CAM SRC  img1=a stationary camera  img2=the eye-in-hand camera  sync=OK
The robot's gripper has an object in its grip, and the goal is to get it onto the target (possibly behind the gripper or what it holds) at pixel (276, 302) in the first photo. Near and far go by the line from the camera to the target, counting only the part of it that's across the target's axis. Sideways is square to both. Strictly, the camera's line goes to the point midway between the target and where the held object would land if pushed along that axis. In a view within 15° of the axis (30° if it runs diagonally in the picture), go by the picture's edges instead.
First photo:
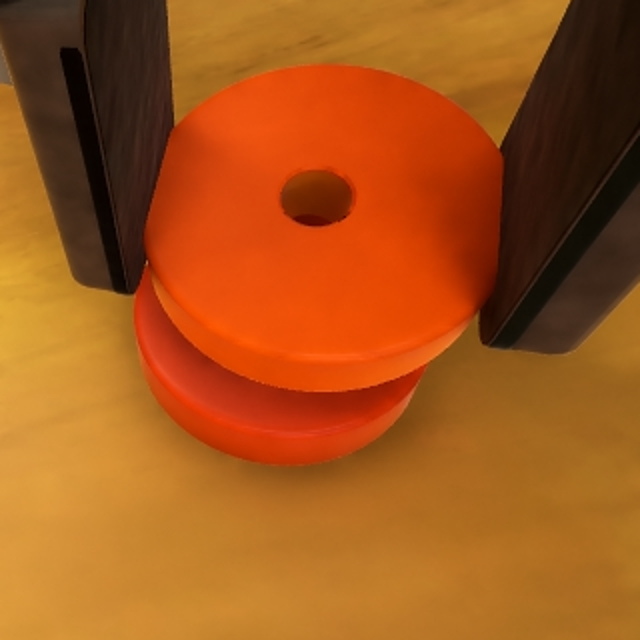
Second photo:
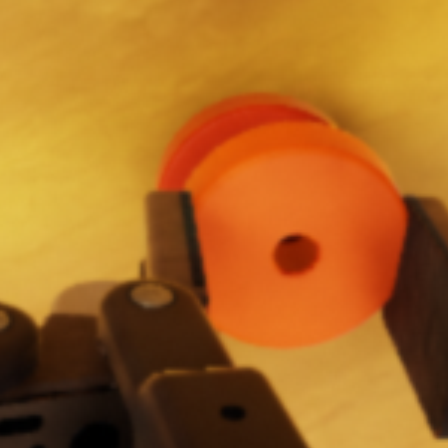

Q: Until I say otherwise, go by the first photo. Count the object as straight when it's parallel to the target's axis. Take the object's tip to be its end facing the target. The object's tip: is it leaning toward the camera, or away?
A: away

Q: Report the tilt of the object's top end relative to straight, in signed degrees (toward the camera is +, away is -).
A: +9°

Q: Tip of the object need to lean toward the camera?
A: Yes

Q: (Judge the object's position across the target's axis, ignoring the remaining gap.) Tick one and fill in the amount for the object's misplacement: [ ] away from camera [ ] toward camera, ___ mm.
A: Away from camera, 2 mm

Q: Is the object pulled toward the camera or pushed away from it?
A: pushed

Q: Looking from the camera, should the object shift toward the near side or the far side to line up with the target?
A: Near side

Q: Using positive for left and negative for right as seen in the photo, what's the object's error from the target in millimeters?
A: -2 mm

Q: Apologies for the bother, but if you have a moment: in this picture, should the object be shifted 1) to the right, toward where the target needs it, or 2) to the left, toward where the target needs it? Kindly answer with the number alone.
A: 2
